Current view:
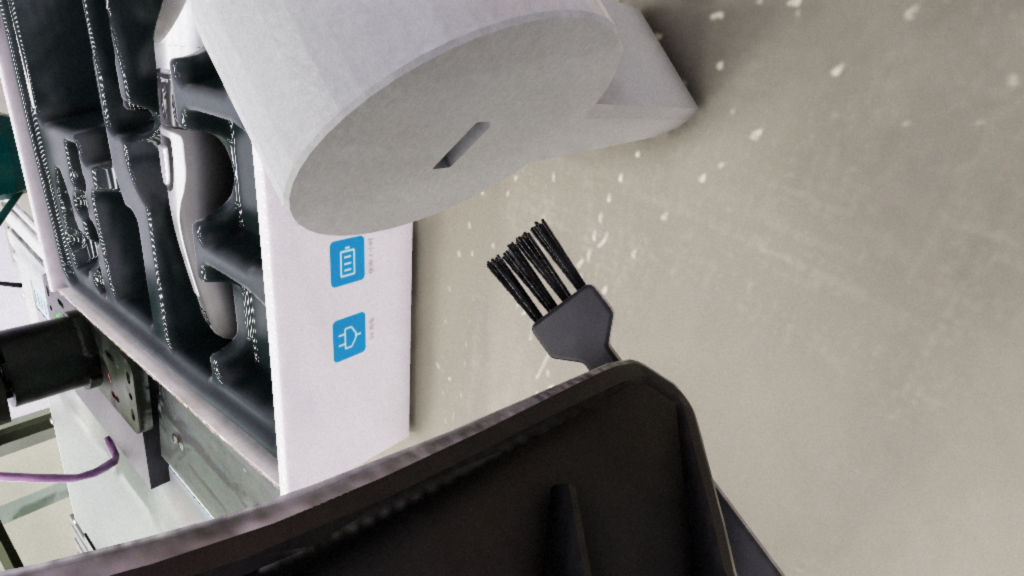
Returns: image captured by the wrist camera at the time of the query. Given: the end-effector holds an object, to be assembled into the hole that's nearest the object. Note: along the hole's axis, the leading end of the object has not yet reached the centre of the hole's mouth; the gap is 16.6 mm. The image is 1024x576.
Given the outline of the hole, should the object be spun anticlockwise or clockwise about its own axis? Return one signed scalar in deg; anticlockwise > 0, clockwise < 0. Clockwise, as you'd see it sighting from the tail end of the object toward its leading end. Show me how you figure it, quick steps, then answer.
Across its leading end, its midline runs from (484, 262) to (541, 216)
Matched to the hole, that would run from (493, 259) to (534, 217)
So it's rolled about 28° clockwise
Final answer: 28
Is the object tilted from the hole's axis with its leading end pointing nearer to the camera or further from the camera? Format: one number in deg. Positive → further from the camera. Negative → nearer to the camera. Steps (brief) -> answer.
If it were straight, the object would be seen about 79° from end-on
It's seen about 79° from end-on
Its tail end leans 79 - 79 = 0°
Final answer: 0
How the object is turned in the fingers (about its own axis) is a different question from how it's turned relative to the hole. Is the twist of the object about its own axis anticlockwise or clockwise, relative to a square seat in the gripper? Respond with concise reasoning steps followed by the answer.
Across its leading end, its midline runs from (484, 262) to (541, 216)
Square in the fingers, that would run from (492, 259) to (535, 217)
So it's rolled about 25° clockwise
Final answer: clockwise
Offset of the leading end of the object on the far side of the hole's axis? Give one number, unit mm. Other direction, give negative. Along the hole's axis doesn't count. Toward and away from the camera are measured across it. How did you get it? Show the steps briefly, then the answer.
Leading end at (512, 239), hole at (462, 146)
Gap along the axis ≈ 16.6 mm
Pushed straight in, it lands at (465, 151)
Its miss has a component of 6.0 px further from the camera
Scale that way ≈ 2.23 px/mm
Offset = 6.0 / 2.23 = 2.7 mm
Final answer: 2.7
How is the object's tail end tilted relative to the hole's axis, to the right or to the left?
right
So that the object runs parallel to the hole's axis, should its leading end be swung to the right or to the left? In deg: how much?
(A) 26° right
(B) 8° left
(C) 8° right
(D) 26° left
C
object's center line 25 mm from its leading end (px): (607, 367)
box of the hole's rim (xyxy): [431, 121, 495, 169]
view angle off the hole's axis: 69°
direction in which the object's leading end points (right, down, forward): [-0.58, -0.80, 0.12]
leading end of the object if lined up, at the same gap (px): (511, 236)
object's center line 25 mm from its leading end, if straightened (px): (588, 379)
